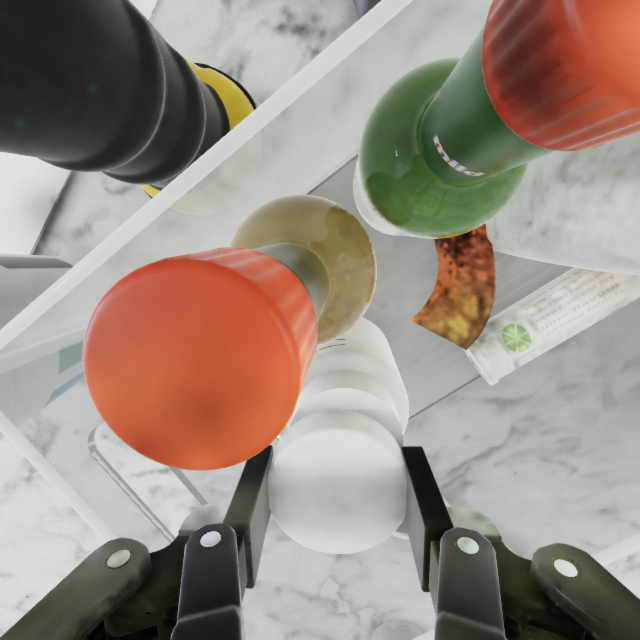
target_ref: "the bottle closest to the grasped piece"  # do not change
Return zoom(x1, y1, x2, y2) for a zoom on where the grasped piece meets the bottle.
zoom(180, 330, 470, 620)
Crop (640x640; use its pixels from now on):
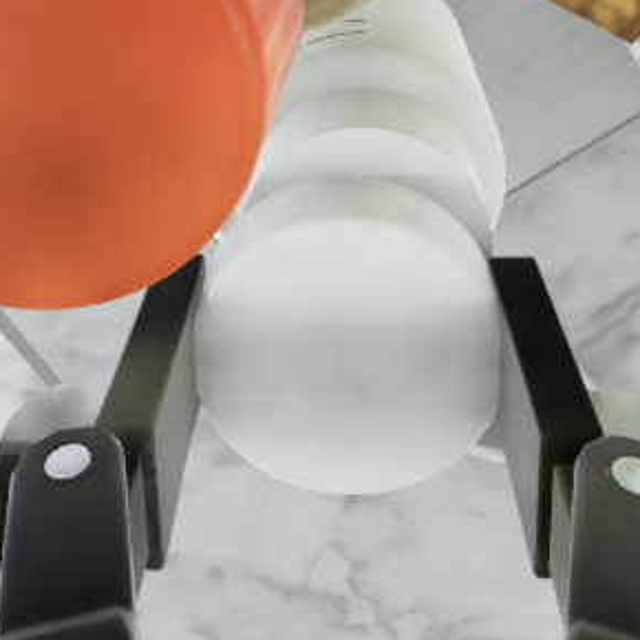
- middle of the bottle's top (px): (364, 245)
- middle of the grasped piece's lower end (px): (347, 308)
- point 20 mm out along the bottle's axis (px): (363, 324)
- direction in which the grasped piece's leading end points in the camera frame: [0.04, -0.22, 0.97]
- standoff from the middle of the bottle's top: 2 mm
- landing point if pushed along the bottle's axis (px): (347, 301)
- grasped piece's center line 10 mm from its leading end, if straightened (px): (345, 349)
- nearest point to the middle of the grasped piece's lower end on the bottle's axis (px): (364, 252)
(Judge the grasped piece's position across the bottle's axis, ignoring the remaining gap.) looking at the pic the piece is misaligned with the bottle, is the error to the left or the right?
to the left
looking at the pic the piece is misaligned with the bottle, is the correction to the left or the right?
to the right
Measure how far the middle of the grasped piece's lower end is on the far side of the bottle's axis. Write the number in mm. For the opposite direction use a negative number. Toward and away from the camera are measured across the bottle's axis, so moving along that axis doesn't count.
10
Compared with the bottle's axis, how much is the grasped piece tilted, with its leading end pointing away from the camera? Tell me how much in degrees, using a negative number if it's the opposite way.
0
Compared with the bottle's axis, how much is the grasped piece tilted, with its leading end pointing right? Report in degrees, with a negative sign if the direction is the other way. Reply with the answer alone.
-2
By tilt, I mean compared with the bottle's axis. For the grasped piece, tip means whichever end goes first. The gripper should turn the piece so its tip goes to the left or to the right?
So the tip goes to the right.
